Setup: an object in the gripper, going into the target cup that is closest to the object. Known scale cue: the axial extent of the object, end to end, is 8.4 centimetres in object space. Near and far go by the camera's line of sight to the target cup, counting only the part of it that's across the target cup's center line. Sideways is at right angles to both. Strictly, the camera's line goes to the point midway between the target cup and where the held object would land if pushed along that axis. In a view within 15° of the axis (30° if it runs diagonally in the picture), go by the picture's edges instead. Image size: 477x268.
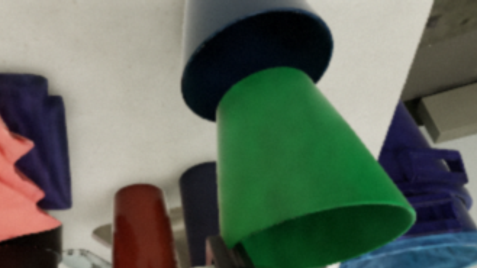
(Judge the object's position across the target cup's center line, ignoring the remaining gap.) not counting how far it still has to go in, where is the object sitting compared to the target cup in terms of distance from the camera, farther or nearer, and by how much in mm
farther, 7.8 mm
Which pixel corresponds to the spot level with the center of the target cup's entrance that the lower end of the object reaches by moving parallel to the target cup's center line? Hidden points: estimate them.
[256, 85]
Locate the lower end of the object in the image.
[262, 104]
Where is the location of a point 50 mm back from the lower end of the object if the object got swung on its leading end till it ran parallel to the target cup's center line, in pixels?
[285, 183]
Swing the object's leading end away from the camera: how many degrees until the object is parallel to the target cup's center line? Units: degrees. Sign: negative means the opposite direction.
0
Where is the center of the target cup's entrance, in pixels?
[253, 76]
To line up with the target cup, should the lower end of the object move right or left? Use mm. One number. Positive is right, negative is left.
-0.1
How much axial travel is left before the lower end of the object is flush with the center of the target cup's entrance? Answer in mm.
14.3 mm
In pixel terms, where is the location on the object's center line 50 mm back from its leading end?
[289, 181]
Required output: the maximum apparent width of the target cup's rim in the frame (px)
156 px
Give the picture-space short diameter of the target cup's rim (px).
97 px
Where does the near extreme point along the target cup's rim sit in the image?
[237, 20]
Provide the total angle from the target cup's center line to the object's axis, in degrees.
2 degrees
